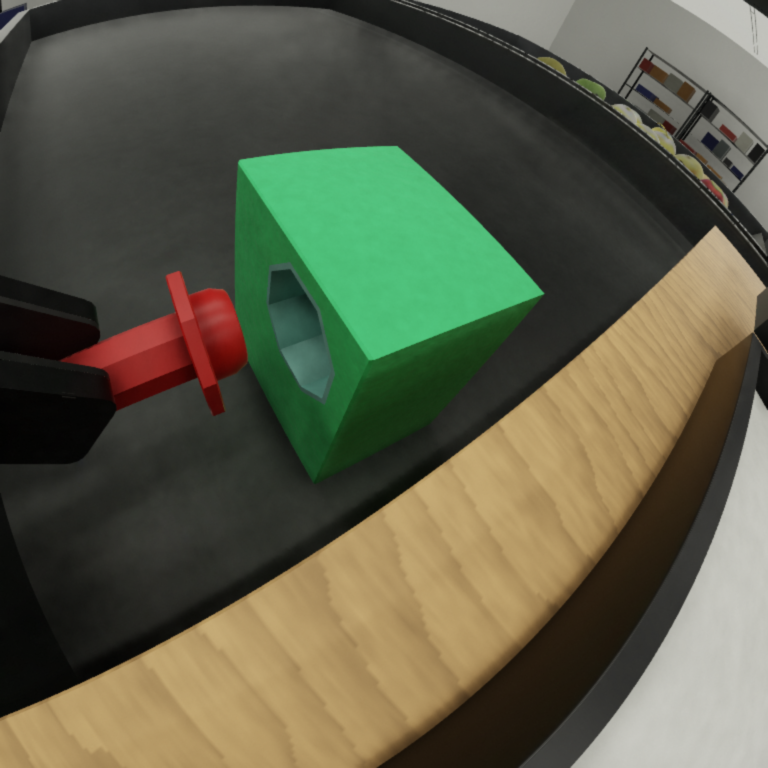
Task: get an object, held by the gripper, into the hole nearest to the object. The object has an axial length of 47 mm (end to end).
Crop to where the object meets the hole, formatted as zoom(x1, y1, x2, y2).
zoom(40, 130, 420, 510)
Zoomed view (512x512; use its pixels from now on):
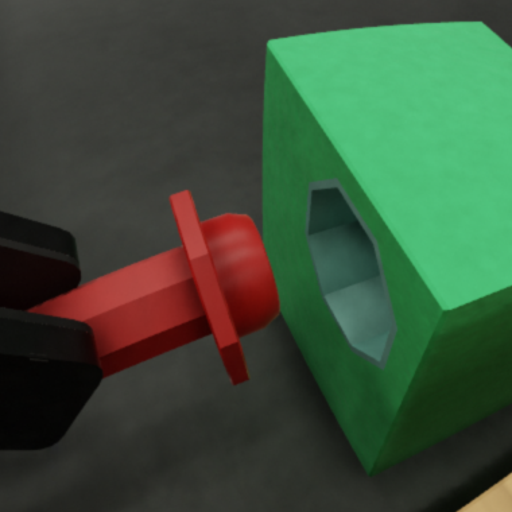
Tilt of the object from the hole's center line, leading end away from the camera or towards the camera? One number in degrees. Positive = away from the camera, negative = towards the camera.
-4
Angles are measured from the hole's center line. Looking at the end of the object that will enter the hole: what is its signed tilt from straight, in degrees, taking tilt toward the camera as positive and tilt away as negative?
4°
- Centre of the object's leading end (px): [262, 264]
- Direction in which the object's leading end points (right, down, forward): [0.84, -0.36, 0.42]
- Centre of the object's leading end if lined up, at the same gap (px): [266, 301]
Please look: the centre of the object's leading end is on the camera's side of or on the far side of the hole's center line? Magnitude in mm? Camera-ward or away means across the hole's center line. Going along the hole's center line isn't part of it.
6.6 mm to the camera's side
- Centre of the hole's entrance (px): [344, 274]
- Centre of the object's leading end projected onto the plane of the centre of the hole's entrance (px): [347, 237]
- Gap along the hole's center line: 14.2 mm
